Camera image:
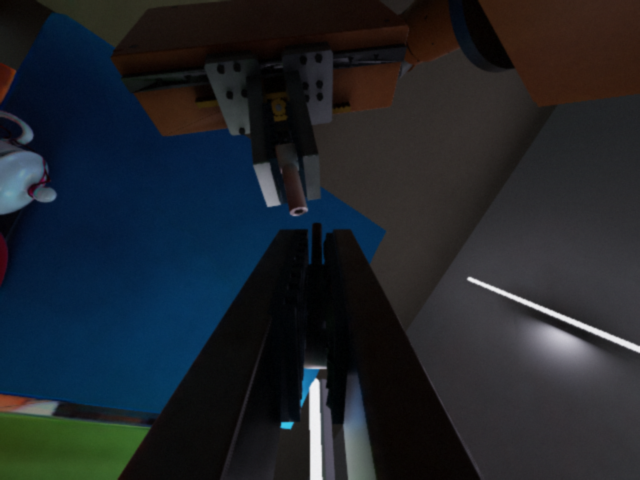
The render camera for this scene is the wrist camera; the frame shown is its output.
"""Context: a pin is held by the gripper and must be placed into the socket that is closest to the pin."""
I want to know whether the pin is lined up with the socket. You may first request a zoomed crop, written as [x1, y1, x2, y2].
[220, 170, 380, 330]
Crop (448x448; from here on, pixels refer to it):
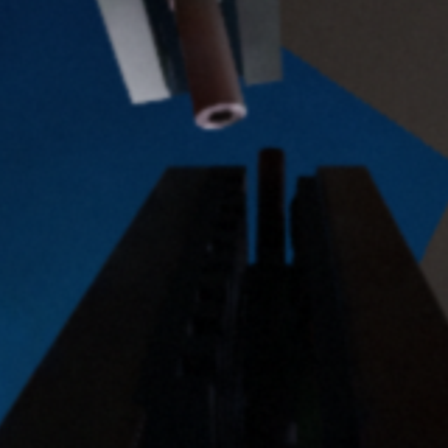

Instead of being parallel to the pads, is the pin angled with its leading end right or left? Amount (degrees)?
0°

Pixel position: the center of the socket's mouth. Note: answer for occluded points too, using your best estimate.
(220, 115)

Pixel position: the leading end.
(271, 150)

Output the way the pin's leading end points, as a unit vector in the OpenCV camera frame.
[0.00, -0.93, 0.37]

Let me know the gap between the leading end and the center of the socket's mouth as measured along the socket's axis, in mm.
6.0 mm

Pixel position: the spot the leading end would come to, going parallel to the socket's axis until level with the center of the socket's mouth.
(263, 107)
